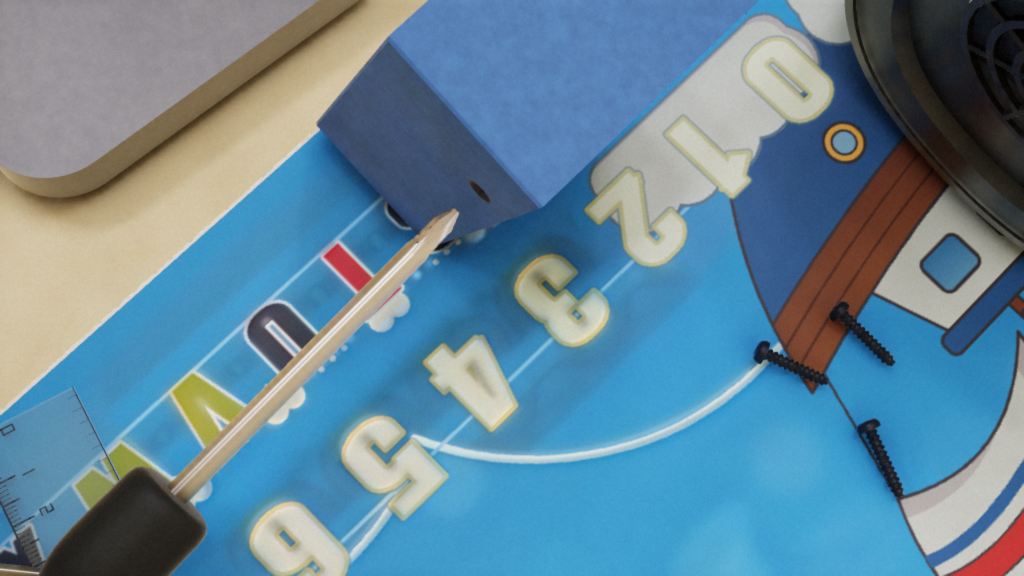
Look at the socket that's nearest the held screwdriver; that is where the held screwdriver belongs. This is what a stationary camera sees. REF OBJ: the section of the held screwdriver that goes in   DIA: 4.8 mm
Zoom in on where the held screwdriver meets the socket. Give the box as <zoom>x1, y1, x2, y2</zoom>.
<zoom>340, 160, 520, 340</zoom>
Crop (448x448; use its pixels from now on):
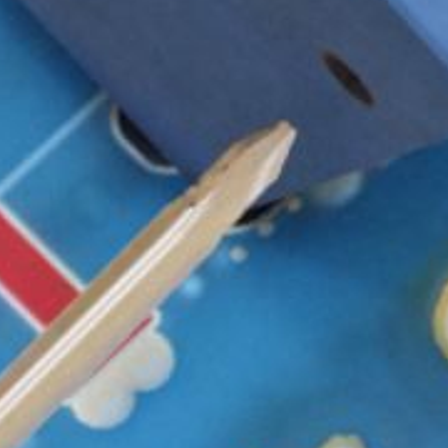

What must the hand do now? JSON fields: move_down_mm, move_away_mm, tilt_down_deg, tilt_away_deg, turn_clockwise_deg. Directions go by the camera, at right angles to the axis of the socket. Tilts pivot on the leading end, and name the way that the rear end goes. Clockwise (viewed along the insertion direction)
{"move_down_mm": 0.4, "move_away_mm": -4.3, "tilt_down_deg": -2, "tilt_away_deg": -6, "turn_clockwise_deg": 0}
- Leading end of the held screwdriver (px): (290, 126)
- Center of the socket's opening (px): (347, 78)
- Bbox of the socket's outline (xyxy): [322, 51, 373, 106]
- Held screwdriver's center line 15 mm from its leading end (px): (149, 268)
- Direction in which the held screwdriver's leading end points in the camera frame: [0.69, -0.71, 0.10]
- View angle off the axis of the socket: 77°
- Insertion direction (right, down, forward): [0.70, -0.68, 0.20]
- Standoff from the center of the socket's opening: 4.7 mm
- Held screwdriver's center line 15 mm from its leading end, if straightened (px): (146, 261)
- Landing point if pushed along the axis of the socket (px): (334, 84)
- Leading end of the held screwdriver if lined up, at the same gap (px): (302, 121)
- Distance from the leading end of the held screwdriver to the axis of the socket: 4.4 mm
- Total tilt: 6°
